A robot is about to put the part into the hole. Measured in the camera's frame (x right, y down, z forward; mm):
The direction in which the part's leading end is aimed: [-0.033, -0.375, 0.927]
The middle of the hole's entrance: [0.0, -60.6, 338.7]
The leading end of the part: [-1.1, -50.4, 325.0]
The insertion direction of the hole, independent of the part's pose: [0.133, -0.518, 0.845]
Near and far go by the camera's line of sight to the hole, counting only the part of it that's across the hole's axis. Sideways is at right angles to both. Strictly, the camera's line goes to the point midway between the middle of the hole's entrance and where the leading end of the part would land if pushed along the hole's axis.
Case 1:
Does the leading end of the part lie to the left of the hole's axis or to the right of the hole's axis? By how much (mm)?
right, 1.6 mm

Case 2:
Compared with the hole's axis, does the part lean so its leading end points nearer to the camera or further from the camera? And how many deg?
further, 12°

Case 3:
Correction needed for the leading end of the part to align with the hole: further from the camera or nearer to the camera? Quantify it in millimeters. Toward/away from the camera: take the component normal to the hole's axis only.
nearer, 1.2 mm

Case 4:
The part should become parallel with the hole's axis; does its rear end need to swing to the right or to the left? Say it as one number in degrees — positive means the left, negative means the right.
6
